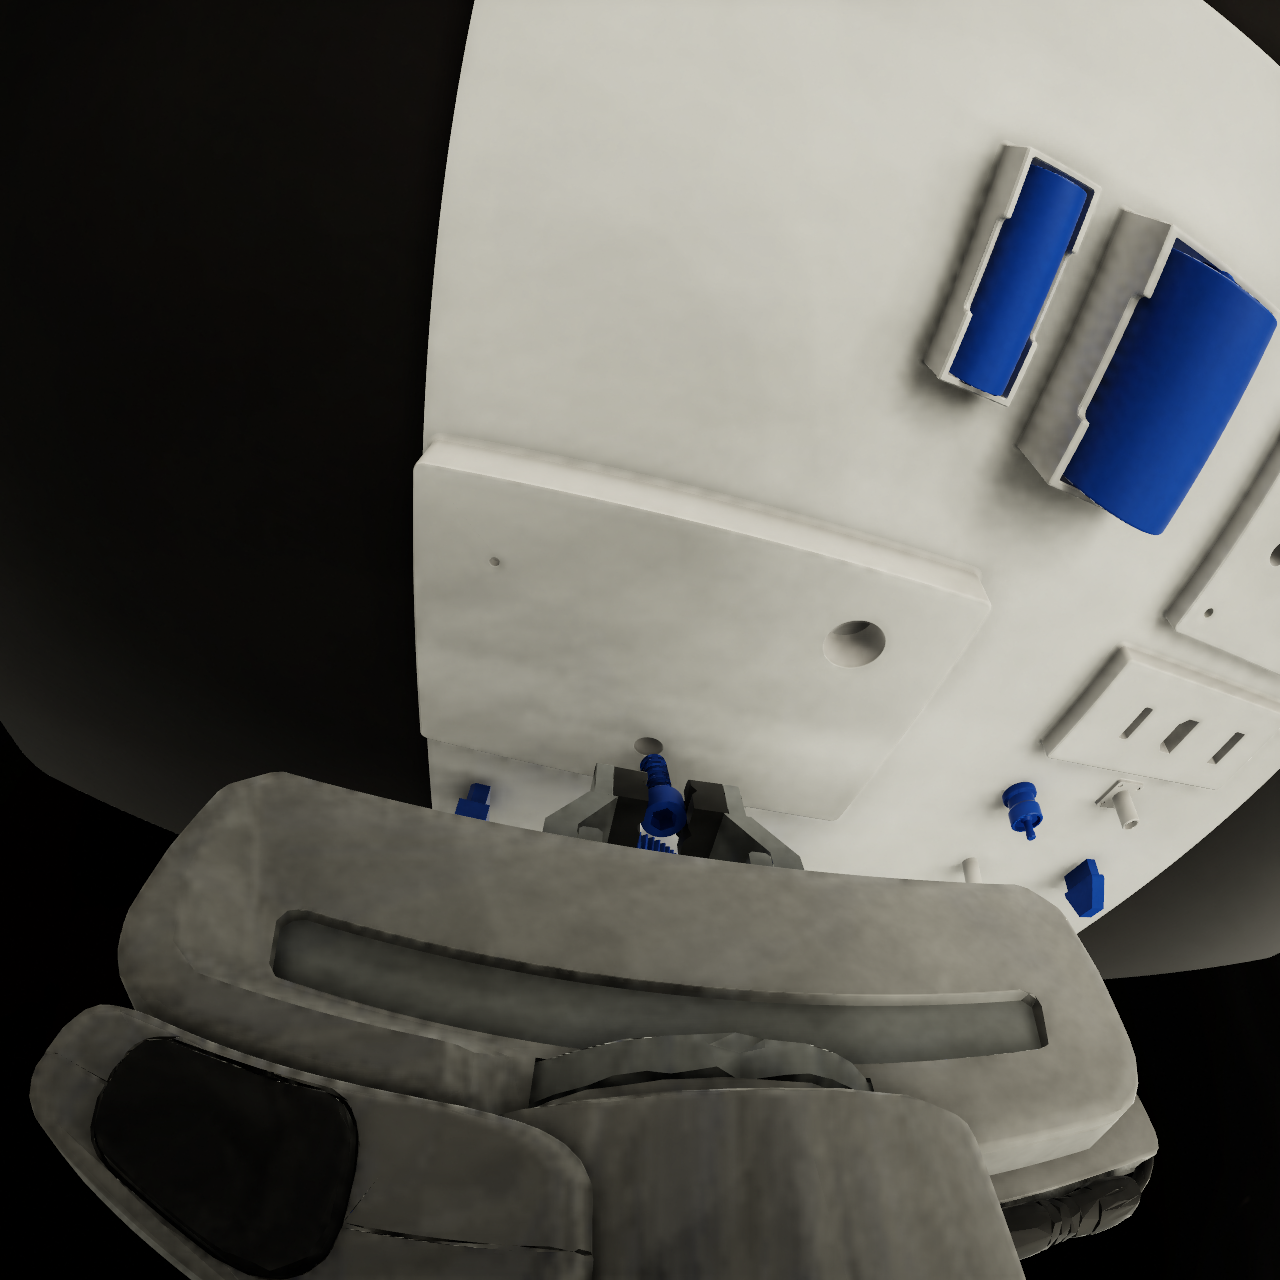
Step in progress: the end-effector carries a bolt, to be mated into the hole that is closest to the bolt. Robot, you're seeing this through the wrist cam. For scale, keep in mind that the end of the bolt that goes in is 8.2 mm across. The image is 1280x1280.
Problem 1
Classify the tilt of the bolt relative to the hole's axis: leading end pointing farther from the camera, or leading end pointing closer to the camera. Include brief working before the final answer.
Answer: If it were straight, the bolt would be seen about 53° from end-on
It's seen about 33° from end-on
Its back end leans 53 - 33 = 20° closer to the camera, so its leading end points farther from the camera
Final answer: Farther
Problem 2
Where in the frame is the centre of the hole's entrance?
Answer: (648, 747)
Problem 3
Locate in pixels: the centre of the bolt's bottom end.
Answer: (653, 765)
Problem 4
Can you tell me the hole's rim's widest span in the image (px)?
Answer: 29 px
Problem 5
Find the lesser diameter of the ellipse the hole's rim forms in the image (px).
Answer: 18 px
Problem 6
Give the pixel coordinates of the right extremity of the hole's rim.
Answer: (662, 748)
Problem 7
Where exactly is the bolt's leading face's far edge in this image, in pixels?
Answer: (652, 776)
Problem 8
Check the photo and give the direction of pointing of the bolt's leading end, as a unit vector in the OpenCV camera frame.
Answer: [-0.09, -0.37, 0.92]
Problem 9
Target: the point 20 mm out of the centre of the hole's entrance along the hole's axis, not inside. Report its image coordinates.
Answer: (642, 799)
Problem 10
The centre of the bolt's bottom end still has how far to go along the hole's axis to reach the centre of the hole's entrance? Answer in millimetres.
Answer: 6.5 mm
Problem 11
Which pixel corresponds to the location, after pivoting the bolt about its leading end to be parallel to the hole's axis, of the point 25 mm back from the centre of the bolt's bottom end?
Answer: (645, 833)
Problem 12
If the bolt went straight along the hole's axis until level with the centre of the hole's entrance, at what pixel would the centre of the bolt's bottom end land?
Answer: (654, 748)
